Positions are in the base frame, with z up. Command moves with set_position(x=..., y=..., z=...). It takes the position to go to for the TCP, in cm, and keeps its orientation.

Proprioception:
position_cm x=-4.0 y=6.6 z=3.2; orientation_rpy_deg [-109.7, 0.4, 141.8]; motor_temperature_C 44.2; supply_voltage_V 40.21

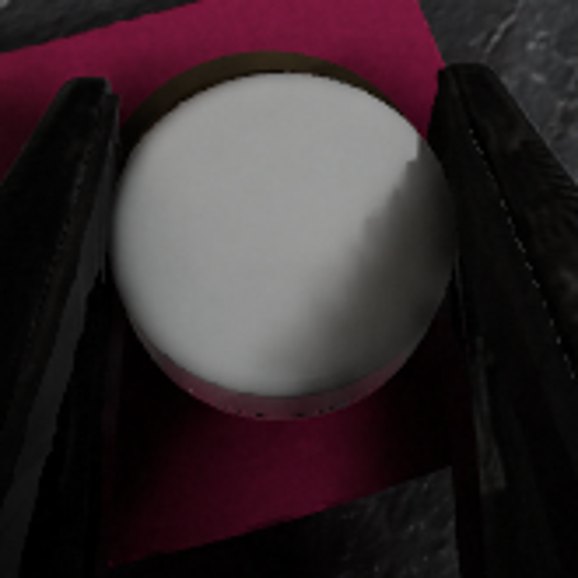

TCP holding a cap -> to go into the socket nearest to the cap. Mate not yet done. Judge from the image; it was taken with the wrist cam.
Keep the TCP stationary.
set_position(x=-4.0, y=6.6, z=3.2)
